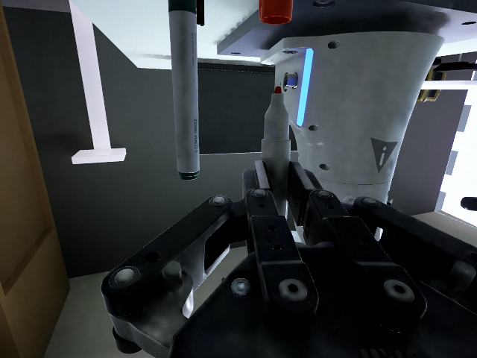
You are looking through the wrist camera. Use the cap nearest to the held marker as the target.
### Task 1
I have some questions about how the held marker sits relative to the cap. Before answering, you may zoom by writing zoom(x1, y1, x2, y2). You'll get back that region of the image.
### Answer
zoom(190, 0, 380, 190)
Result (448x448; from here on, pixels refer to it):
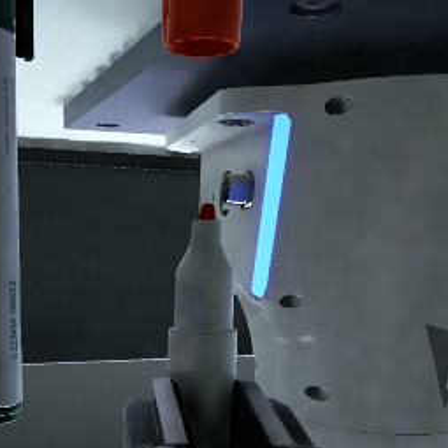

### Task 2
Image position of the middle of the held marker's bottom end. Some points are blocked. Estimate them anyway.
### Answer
[207, 203]

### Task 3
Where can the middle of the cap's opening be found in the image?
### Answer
[202, 47]

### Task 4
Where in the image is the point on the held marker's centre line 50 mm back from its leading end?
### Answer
[199, 406]

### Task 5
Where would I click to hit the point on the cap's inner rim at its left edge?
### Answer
[170, 48]

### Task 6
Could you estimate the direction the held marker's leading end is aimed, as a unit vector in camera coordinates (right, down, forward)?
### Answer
[0.01, -0.97, -0.24]

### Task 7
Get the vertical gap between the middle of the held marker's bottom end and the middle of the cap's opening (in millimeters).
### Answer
34.0 mm

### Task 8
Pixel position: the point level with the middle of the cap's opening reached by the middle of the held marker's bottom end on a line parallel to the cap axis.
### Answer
[217, 40]

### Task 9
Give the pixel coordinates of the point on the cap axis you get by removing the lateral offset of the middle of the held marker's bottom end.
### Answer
[194, 203]

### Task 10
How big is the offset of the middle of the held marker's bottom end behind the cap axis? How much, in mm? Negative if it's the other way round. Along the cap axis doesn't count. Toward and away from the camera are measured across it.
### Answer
-5.0

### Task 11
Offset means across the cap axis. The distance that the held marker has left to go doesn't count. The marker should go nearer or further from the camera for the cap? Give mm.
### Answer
Further, 5.0 mm.

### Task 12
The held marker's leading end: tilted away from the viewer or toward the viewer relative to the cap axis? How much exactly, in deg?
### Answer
Away, 4 degrees

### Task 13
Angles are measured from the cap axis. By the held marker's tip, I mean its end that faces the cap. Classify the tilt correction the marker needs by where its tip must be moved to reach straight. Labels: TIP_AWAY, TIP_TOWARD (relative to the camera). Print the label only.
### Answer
TIP_TOWARD

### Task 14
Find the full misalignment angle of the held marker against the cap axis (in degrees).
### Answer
4 degrees
